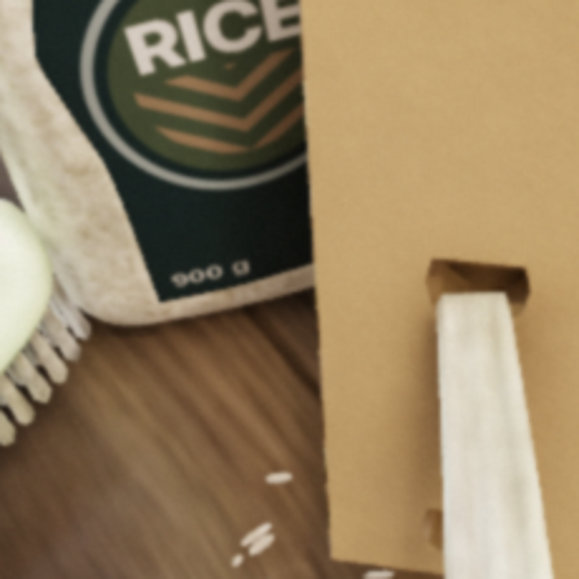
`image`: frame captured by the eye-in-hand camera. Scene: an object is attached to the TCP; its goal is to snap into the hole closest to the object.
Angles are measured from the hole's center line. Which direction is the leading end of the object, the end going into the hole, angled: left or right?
left
